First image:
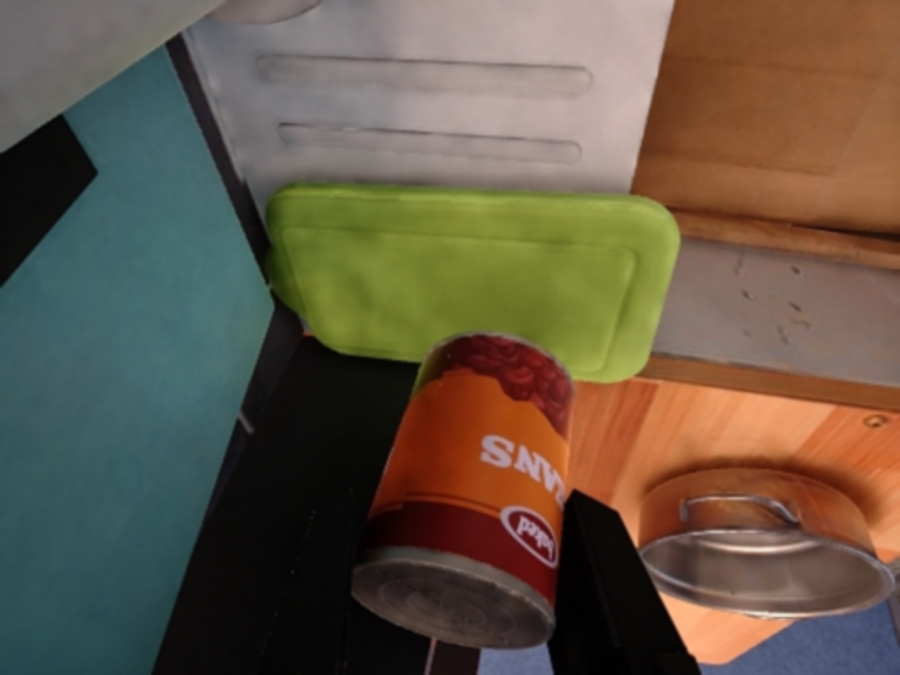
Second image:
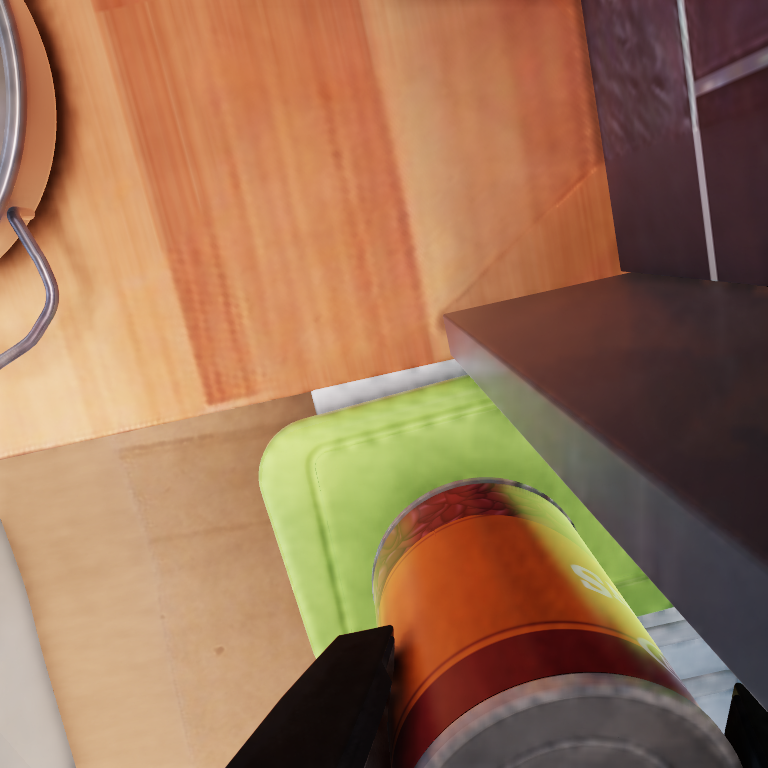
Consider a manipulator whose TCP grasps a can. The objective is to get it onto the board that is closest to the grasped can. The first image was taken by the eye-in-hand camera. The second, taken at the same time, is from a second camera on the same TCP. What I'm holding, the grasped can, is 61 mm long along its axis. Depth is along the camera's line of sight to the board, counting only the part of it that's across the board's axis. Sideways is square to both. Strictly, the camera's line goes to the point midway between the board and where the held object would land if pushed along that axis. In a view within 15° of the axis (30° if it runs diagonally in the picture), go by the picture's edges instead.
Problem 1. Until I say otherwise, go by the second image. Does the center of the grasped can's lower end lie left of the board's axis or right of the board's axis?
left
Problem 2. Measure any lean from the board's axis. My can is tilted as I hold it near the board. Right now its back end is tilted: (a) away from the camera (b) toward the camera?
a
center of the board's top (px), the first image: (448, 302)
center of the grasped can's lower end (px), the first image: (495, 385)
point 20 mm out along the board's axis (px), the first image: (434, 349)
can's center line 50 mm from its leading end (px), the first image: (457, 557)
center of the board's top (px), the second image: (537, 509)
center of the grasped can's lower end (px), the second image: (478, 575)
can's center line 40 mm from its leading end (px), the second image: (529, 714)
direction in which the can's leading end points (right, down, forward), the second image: [-0.07, -0.27, 0.96]
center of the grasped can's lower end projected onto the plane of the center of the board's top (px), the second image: (458, 521)
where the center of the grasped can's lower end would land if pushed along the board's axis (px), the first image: (509, 312)
